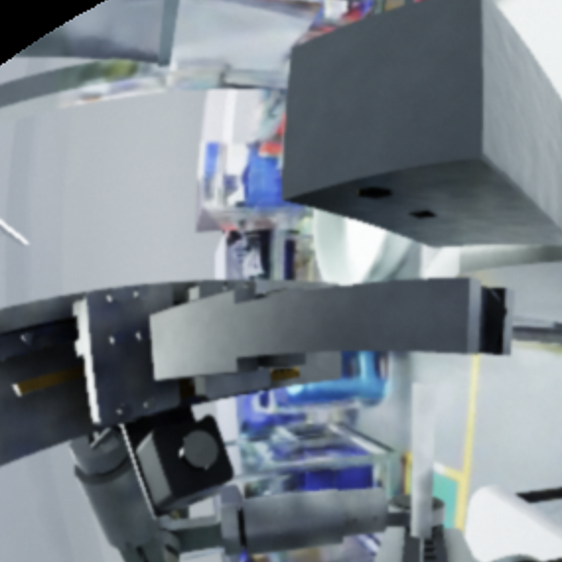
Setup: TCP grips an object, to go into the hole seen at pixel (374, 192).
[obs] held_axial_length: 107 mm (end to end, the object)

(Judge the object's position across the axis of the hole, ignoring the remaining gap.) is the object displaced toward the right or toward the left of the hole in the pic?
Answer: toward the right
